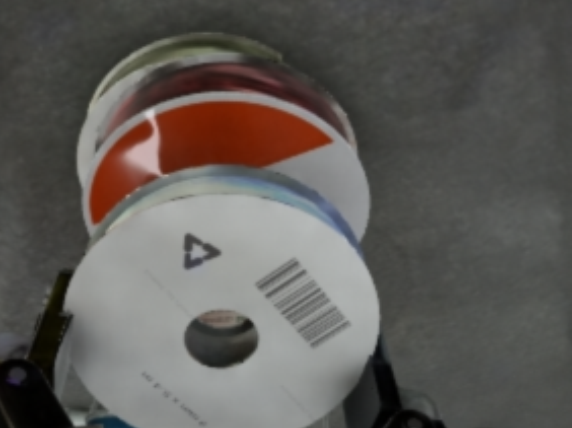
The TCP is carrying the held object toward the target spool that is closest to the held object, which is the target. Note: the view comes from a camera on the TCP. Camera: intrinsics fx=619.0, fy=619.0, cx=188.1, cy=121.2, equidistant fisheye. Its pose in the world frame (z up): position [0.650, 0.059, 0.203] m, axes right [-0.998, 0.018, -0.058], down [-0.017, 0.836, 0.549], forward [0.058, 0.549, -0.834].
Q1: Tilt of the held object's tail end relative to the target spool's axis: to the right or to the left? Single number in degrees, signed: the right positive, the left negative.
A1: 1.3

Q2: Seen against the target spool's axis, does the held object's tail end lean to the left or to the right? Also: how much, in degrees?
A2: Right, 1.3°

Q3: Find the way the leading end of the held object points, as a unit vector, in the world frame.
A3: [0.02, 0.28, -0.96]

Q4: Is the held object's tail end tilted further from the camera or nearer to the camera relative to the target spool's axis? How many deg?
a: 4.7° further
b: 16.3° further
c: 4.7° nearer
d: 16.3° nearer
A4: d

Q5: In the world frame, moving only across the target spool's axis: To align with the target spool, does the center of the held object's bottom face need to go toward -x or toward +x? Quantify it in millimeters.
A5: -x, 0.3 mm

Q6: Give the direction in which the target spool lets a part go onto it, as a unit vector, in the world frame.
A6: [0.00, 0.00, -1.00]

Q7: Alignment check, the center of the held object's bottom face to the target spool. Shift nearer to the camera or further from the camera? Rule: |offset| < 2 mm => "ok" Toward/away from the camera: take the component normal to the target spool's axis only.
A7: Further

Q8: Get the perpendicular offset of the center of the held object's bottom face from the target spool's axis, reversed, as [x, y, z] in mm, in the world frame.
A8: [-0.3, 6.3, 0.0]
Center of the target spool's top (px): [225, 219]
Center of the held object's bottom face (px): [223, 299]
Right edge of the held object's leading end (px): [365, 297]
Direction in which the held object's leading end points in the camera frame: [0.04, -0.29, 0.96]
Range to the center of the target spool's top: 21.1 cm
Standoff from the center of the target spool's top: 40.8 mm
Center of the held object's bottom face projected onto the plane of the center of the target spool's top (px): [225, 205]
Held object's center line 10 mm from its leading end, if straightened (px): [222, 326]
